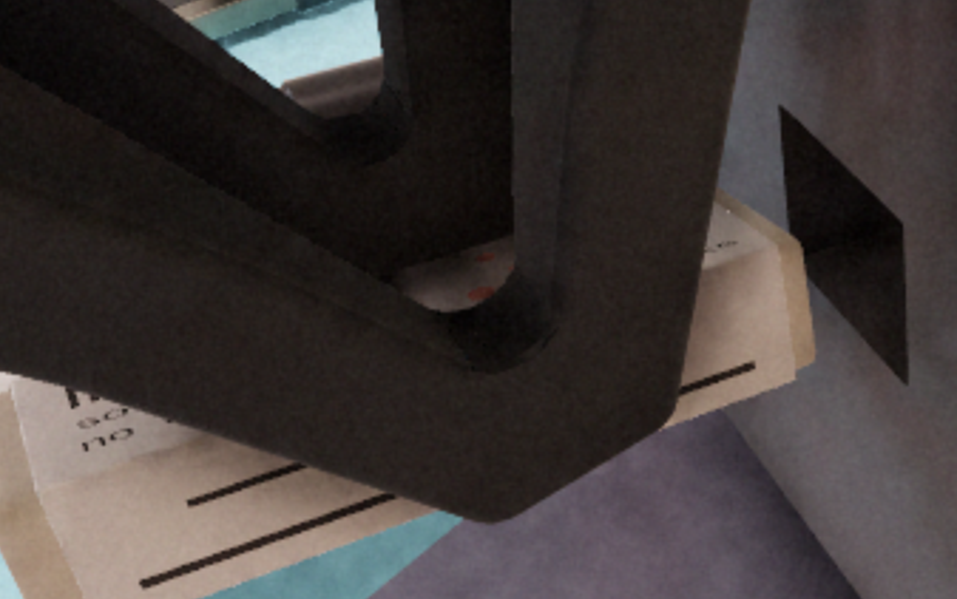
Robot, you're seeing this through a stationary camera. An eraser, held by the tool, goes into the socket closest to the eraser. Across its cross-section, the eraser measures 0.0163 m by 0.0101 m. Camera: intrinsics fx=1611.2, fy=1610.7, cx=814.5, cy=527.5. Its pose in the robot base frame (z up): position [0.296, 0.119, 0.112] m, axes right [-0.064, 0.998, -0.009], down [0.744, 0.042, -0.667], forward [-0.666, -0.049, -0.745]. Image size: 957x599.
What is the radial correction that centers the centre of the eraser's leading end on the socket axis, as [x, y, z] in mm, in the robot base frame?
[0.3, 0.2, 0.1]
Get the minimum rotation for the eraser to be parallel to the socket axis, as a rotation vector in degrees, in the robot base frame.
[1, 1, -3]
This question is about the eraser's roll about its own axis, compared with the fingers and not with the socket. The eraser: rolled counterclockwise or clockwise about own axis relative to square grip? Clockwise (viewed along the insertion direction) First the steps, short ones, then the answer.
Across its leading end, its midline runs from (751, 202) to (770, 325)
Square in the fingers, that would run from (761, 211) to (761, 316)
So it's rolled about 17° counterclockwise
So: Counterclockwise
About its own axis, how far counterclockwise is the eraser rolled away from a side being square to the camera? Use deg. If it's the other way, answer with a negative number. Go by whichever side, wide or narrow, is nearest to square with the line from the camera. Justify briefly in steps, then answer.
Across its leading end, its midline runs from (751, 202) to (770, 325)
Square to the camera, that would run from (739, 200) to (782, 329)
So it's rolled about 26° clockwise
So: -26
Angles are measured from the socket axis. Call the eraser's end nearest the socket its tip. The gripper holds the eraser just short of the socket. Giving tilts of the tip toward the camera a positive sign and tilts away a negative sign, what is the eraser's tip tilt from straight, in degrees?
-3°
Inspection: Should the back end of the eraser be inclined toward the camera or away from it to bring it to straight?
The back end should be inclined 3° away from the camera.
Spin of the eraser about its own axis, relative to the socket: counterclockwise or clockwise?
Counterclockwise
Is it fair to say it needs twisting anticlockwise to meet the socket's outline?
No
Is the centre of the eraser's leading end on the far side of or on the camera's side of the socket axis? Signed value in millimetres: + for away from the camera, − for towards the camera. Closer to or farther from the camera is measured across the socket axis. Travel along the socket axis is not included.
0.4
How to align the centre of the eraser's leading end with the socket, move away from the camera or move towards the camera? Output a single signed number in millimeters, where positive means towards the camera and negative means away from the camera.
0.4
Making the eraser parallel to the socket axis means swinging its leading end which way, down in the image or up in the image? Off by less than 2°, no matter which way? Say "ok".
ok
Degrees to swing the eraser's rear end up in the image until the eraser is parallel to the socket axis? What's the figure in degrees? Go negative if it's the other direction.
1
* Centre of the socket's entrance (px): (841, 242)
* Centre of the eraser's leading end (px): (761, 265)
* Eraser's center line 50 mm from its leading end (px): (18, 515)
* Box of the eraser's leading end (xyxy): [703, 171, 821, 365]
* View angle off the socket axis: 69°
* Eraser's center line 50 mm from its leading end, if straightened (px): (17, 495)
